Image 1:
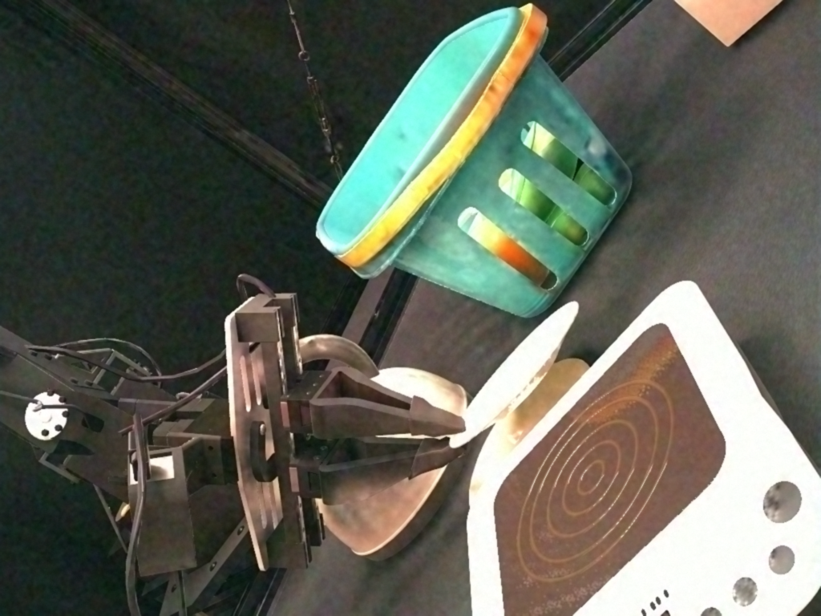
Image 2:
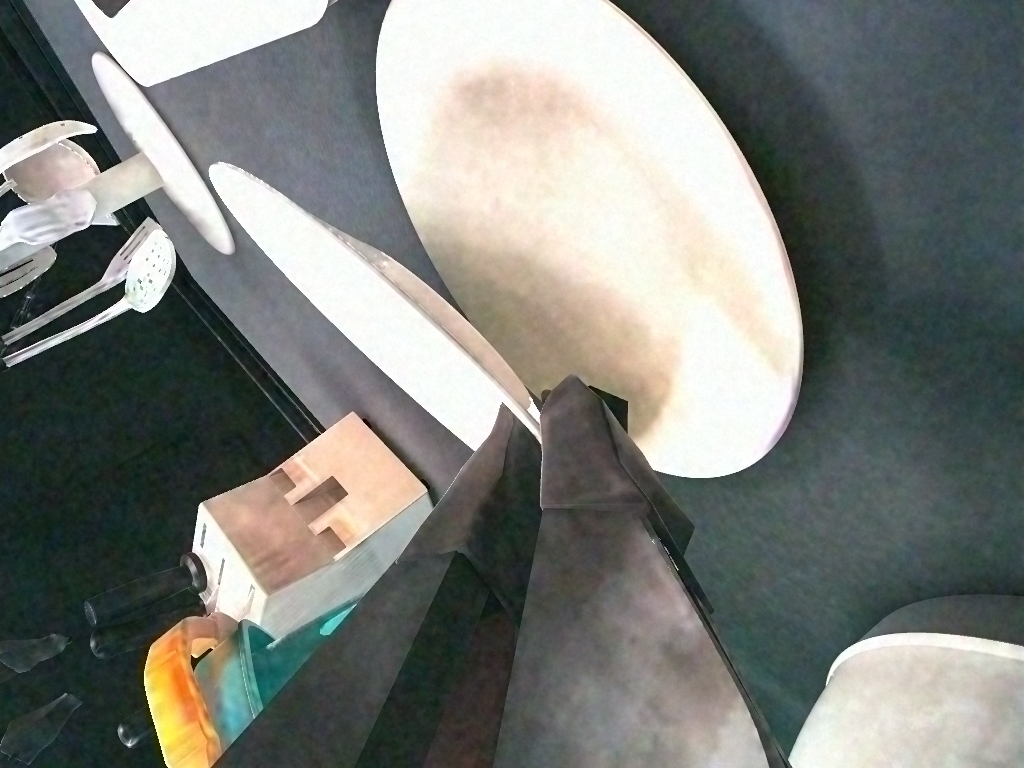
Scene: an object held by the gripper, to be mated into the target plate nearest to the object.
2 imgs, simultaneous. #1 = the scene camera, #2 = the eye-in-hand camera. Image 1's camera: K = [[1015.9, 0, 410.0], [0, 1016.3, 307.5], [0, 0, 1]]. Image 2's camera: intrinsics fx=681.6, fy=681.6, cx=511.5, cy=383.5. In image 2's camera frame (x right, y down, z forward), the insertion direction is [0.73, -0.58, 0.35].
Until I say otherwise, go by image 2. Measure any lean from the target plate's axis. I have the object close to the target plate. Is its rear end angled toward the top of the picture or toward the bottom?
Bottom

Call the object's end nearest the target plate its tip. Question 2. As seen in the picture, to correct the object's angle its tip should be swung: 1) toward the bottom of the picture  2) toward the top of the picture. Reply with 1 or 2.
1

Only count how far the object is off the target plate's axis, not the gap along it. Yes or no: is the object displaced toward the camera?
No

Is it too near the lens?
No

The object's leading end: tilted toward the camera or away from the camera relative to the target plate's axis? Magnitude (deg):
Toward, 8°

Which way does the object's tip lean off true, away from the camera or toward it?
Toward
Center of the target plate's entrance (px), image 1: [527, 438]
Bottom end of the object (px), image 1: [525, 385]
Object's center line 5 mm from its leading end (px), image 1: [518, 378]
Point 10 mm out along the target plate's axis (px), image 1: [512, 428]
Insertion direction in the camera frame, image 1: [0.80, 0.55, 0.24]
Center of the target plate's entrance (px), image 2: [547, 261]
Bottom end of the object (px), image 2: [441, 332]
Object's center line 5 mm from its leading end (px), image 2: [424, 351]
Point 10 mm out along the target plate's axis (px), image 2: [506, 291]
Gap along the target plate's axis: 17 mm
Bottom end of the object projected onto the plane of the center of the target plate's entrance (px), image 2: [502, 288]
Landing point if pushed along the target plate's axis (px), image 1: [550, 402]

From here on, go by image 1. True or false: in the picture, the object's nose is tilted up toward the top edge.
False
